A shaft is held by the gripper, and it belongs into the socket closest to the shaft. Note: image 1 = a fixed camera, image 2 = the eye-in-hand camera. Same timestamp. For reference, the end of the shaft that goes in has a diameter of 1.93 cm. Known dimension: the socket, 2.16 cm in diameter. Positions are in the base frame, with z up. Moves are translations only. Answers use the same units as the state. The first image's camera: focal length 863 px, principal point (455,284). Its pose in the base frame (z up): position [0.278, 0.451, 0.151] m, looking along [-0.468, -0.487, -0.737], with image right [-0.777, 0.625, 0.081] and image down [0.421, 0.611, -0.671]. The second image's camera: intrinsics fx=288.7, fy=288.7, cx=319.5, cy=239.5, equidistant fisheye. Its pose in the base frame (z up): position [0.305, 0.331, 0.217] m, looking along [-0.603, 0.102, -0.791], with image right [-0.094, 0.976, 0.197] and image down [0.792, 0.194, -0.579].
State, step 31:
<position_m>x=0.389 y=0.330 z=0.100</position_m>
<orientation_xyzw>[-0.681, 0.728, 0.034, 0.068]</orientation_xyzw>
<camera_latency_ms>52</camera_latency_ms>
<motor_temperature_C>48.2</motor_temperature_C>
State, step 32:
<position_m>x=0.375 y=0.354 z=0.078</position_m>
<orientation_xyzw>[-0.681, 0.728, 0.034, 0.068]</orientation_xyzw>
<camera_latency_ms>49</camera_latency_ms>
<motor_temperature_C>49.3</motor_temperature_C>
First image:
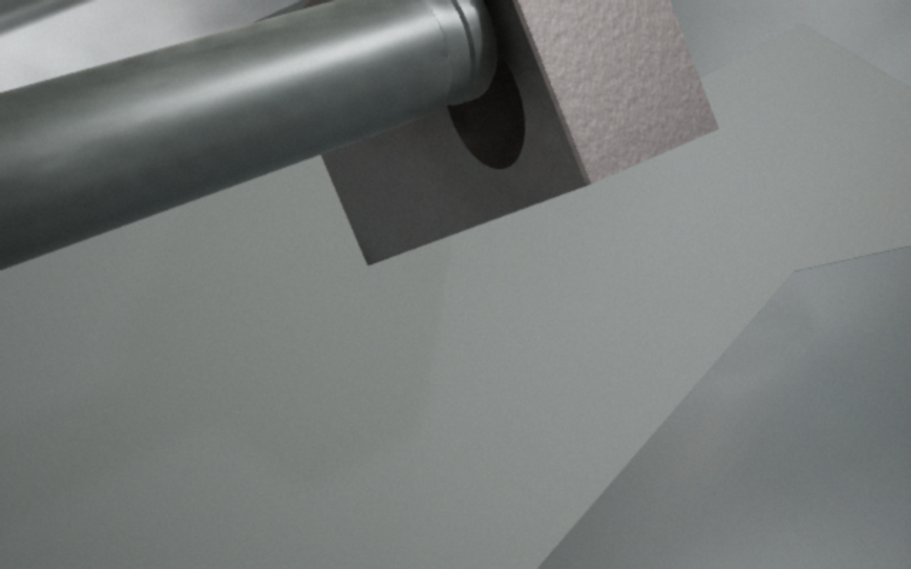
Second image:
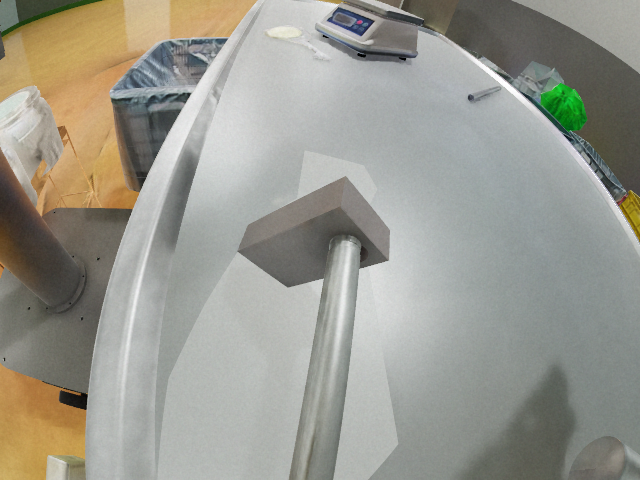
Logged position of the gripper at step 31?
x=0.389 y=0.330 z=0.100
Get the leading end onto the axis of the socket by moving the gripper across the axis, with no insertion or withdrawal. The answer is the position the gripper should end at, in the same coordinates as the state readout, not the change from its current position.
x=0.375 y=0.360 z=0.069
